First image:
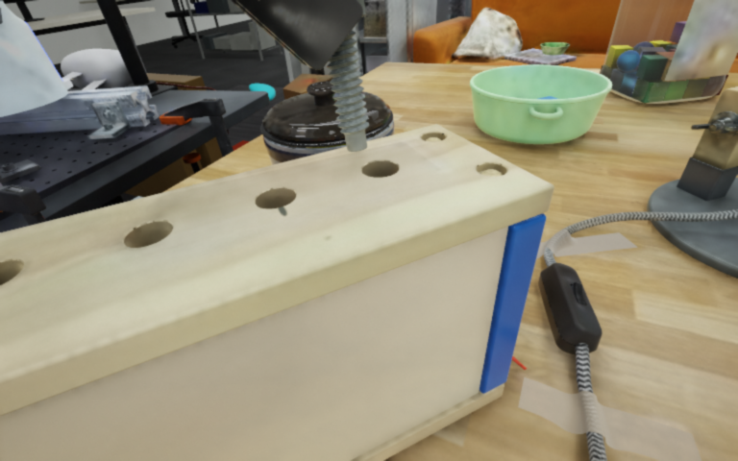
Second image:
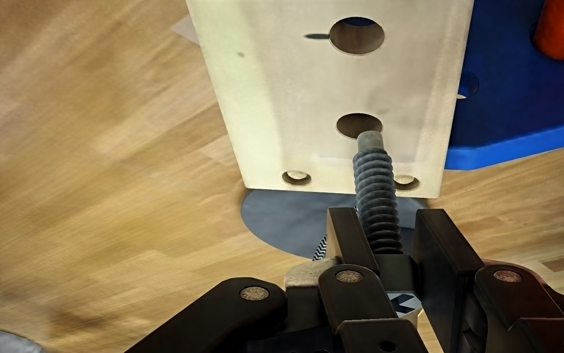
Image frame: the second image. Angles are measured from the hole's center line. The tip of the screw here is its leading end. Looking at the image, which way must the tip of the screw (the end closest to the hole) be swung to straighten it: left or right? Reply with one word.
right

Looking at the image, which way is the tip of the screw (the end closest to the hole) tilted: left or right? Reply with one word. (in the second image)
left

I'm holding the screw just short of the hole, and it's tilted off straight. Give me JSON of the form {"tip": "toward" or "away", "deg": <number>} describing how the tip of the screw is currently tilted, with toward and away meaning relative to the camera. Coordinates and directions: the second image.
{"tip": "away", "deg": 1.6}

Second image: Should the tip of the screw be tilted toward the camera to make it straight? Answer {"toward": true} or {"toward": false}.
{"toward": true}

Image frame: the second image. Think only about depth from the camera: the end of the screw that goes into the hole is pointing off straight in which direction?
Away from the camera

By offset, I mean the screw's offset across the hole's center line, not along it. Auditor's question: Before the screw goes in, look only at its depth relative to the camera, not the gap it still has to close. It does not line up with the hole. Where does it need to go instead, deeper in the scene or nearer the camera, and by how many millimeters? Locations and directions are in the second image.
Deeper in the scene, 7.2 mm

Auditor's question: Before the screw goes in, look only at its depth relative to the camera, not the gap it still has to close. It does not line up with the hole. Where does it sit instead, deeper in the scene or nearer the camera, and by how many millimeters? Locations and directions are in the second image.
Nearer the camera, 7.2 mm

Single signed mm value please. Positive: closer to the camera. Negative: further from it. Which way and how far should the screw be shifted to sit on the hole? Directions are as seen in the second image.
-7.2

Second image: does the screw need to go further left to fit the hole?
yes

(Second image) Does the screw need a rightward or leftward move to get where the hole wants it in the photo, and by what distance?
Leftward, 3.3 mm

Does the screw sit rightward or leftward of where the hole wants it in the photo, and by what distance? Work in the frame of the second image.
Rightward, 3.3 mm
